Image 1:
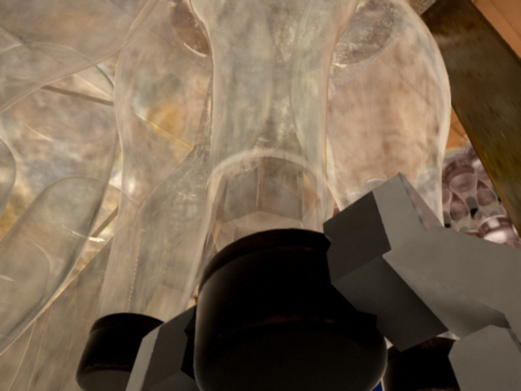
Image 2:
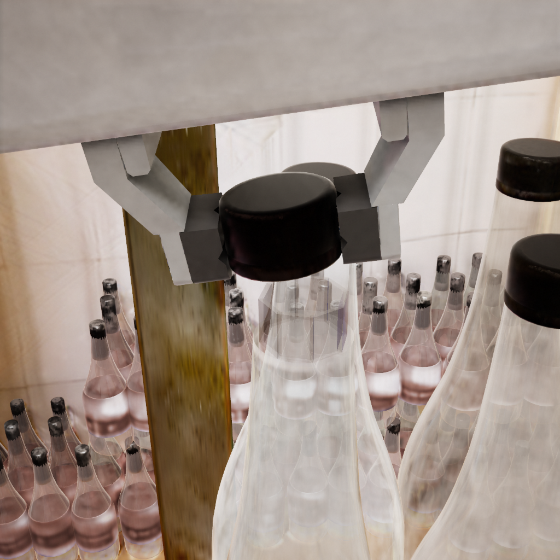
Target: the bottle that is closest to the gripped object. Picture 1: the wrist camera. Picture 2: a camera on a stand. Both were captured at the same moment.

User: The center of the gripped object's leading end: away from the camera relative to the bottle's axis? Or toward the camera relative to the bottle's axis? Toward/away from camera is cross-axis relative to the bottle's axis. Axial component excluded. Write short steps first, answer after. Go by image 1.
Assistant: Image 1: leading end at [281, 288], bottle at [264, 248]
Image 2: leading end at [285, 254], bottle at [304, 294]
Let g be the gap along the axis, d the offset away from image 1's camera, and s the offset to the right in image 1
s ≈ 3.5 mm
In image 1 it looks 7.1 mm out along the axis: 0.77 g + 0.64 d - 0.02 s = 7.1
In image 2 it looks -4.8 mm across the axis (right is positive): 0.63 d - 0.77 s = -4.8
Solving: g = 12.1 mm, d = -3.3 mm
Final answer: Toward
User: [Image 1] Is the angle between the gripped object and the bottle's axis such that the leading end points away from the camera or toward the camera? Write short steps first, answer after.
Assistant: If it were straight, the gripped object would be seen about 55° from end-on
It's seen about 50° from end-on
Its back end leans 55 - 50 = 5° toward the camera, so its leading end points away from the camera
Final answer: Away
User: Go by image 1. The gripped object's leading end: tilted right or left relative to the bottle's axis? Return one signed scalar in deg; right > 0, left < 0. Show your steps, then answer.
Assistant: Leading end at [281, 288]
10 mm back along its center line: [287, 335]
If it were straight, that would be at [281, 338]
The difference has a component of 5.7 px right
At about 6.1 px/mm, that's 5.7 / 6.1 = 0.9 mm
Its back end leans asin(0.9 / 10) = 5° that way, so its leading end points left
Final answer: -5
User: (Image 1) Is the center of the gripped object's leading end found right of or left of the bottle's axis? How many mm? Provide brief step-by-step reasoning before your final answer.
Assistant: Leading end at [281, 288], bottle at [264, 248]
Gap along the axis ≈ 12.0 mm
Pushed straight on, it lands at [281, 237]
Its miss has a component of 17.4 px right
Scale that way ≈ 4.92 px/mm
Offset = 17.4 / 4.92 = 3.5 mm
Final answer: Right, 3.5 mm
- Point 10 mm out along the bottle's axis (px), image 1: [262, 288]
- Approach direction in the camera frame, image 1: [0.04, -0.68, 0.73]
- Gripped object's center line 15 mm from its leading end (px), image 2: [277, 200]
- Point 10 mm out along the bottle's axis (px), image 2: [304, 261]
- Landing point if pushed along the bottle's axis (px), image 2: [286, 295]
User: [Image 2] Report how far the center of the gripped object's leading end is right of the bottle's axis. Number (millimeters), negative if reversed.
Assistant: -4.8
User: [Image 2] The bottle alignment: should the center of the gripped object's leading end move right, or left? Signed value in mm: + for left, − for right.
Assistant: -4.8
